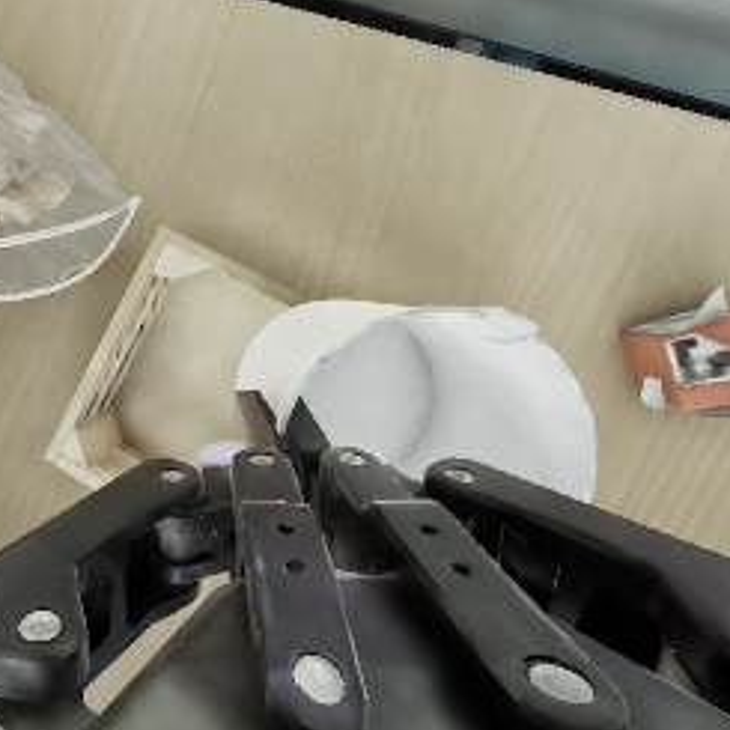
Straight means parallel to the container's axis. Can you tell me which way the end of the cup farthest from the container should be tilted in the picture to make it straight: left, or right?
Left

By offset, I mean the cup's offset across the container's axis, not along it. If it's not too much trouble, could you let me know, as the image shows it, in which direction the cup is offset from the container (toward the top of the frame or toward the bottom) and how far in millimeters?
Toward the top of the frame, 23.3 mm

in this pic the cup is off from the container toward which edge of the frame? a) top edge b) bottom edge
a

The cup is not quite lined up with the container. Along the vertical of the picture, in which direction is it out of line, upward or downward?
Upward

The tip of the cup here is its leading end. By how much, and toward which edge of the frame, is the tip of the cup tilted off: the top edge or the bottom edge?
4.3° toward the top edge

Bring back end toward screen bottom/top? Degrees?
Toward screen top, 4.3°

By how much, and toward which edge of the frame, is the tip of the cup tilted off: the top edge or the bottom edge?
4.3° toward the top edge

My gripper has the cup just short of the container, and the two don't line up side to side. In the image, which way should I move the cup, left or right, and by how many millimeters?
Left, 18.3 mm

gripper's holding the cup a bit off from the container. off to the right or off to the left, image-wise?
to the right
